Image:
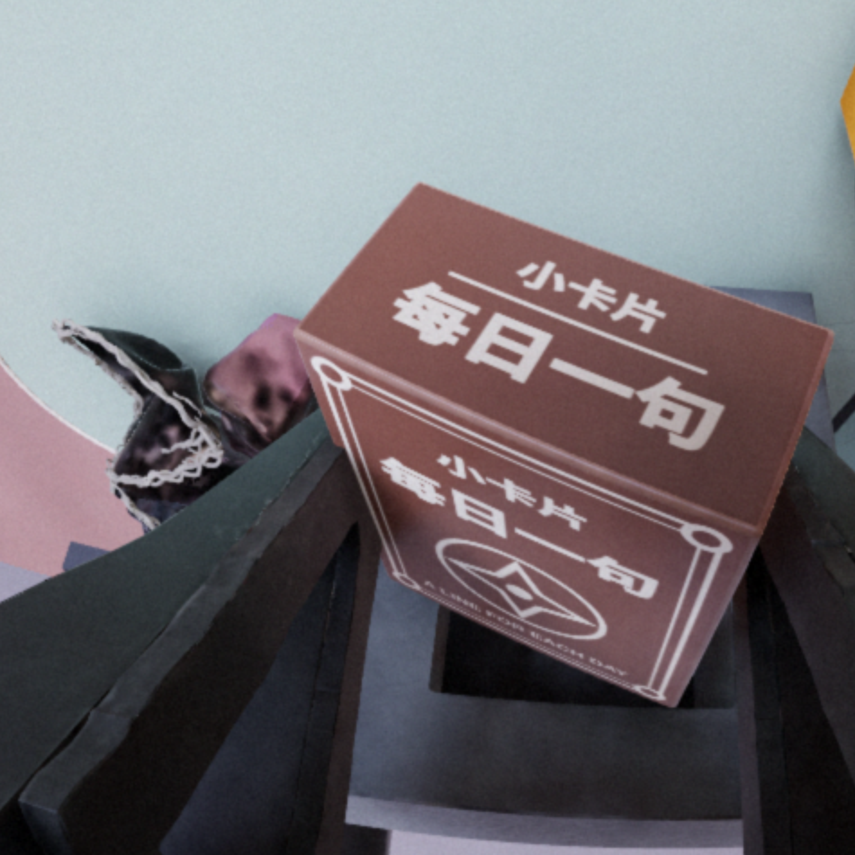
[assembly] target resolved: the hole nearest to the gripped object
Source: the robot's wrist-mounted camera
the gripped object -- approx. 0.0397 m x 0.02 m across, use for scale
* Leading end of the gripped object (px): (560, 581)
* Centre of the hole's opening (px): (586, 629)
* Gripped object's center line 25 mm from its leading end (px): (561, 499)
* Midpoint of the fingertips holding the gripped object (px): (558, 452)
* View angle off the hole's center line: 19°
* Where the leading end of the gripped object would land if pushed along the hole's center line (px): (550, 627)
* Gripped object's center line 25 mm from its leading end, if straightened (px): (578, 497)

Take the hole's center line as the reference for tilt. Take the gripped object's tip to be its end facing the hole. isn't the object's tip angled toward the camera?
no

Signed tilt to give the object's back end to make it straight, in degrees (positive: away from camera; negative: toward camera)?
+2°

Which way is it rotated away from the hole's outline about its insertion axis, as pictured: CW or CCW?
CW

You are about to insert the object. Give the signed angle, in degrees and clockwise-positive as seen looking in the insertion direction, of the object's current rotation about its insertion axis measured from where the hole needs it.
+23°

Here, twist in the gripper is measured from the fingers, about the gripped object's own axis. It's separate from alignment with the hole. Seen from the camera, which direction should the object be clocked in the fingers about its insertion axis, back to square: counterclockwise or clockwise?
counterclockwise
